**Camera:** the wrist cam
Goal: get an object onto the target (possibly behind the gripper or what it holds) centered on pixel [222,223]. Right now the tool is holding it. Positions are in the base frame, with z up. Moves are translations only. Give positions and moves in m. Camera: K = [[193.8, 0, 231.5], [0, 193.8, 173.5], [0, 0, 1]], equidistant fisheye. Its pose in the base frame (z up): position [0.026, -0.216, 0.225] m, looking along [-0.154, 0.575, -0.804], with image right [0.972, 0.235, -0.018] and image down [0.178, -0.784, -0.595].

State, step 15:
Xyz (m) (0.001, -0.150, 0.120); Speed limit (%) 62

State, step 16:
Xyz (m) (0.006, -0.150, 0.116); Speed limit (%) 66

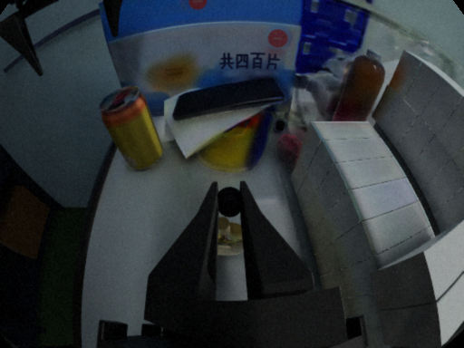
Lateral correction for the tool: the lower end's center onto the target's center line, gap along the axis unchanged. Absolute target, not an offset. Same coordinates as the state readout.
(-0.001, -0.150, 0.116)
